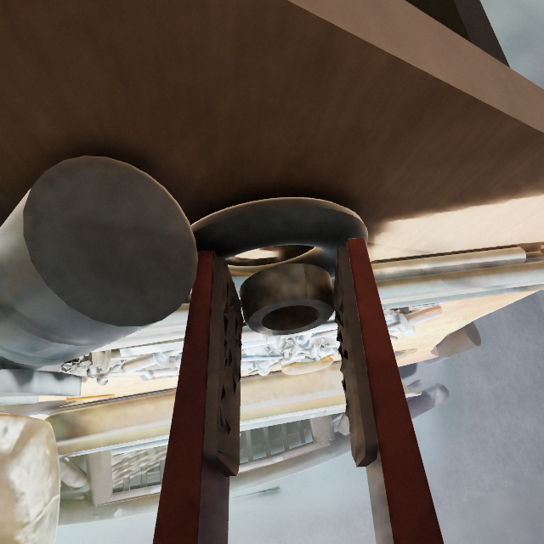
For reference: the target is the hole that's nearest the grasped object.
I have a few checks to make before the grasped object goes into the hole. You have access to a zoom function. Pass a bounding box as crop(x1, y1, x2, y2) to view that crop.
crop(110, 140, 390, 420)
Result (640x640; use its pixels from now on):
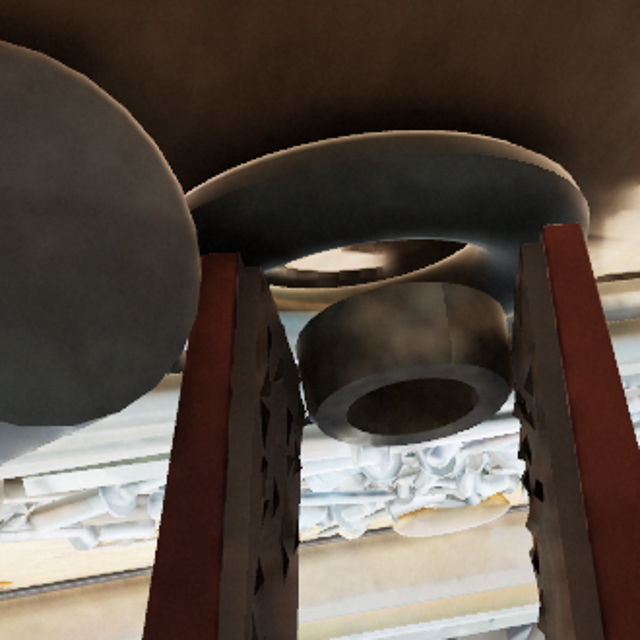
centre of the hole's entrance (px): (367, 305)
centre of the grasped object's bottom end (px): (400, 338)
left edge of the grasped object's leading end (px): (296, 355)
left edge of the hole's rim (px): (222, 330)
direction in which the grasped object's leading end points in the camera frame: [-0.13, -0.86, 0.50]
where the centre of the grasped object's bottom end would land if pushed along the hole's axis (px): (393, 294)
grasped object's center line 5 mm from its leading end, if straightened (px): (408, 382)

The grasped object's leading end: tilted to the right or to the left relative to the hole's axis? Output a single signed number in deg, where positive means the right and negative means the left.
1

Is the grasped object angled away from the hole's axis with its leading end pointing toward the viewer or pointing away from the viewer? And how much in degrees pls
11° away

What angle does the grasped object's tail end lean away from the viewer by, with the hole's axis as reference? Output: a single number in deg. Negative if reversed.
-11

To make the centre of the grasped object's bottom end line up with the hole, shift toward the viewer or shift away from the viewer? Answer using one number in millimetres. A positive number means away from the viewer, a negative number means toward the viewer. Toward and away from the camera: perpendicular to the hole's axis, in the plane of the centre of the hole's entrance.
2

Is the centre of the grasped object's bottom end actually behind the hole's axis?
no
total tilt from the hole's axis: 11°
